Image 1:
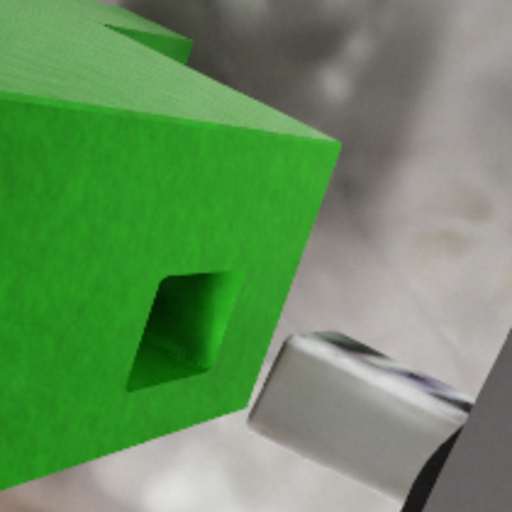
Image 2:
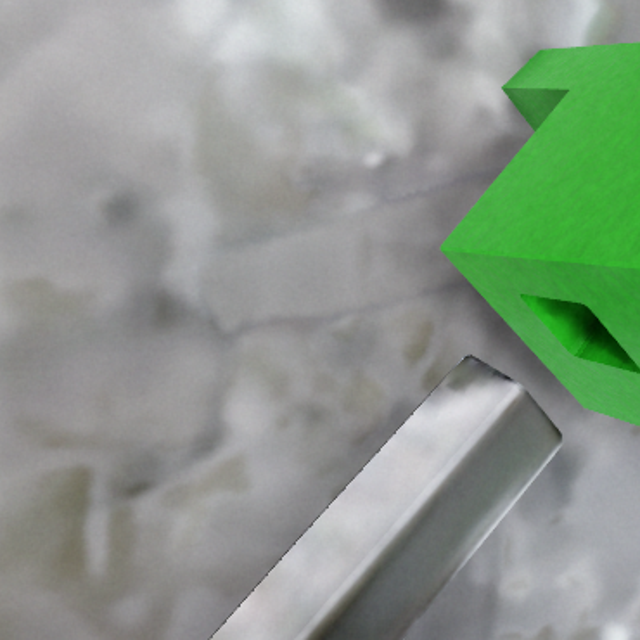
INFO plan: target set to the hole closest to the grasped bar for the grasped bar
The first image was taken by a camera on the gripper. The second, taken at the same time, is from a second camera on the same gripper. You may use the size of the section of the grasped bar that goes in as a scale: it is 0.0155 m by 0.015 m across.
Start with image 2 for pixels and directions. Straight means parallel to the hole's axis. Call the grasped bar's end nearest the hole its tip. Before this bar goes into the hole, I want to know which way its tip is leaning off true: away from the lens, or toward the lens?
Toward the lens
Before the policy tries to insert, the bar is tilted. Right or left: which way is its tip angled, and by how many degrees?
Right, 5 degrees
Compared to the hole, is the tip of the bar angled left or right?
Right.
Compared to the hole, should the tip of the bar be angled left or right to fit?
Left.
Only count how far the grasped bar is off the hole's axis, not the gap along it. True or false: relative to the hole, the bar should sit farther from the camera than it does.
False
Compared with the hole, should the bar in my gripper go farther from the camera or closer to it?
It should go closer to the camera.
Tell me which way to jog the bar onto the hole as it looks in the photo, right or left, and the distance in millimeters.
Right, 2.3 millimeters
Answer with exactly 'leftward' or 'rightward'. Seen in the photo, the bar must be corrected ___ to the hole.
rightward
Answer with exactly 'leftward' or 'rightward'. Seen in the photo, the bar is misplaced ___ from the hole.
leftward
